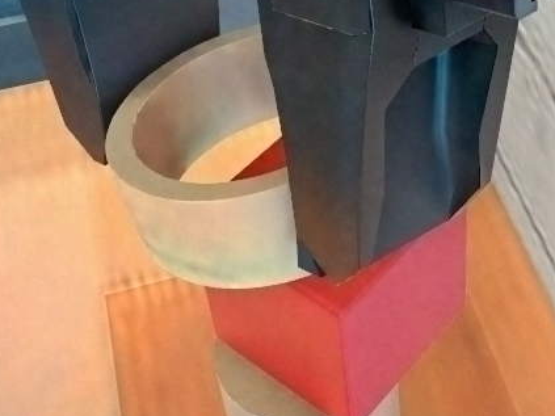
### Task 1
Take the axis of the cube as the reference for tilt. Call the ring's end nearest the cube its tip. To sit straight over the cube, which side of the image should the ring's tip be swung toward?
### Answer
Left
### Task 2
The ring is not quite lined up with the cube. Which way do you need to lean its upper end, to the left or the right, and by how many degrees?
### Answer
To the right, 9°
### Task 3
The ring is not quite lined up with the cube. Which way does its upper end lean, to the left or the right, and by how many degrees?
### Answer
To the left, 9°
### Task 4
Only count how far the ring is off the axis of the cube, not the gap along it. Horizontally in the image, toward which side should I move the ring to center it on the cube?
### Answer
The right.
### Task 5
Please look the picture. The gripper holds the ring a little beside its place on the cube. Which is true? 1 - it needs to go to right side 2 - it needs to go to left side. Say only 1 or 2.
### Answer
1
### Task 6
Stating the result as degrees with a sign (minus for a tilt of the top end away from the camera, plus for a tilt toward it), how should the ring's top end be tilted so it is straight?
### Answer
+11°
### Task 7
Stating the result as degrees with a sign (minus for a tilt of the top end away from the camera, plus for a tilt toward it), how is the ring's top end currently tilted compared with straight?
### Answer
-11°
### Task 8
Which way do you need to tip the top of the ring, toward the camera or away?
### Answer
toward
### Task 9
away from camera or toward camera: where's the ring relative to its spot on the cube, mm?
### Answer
toward camera, 0.7 mm
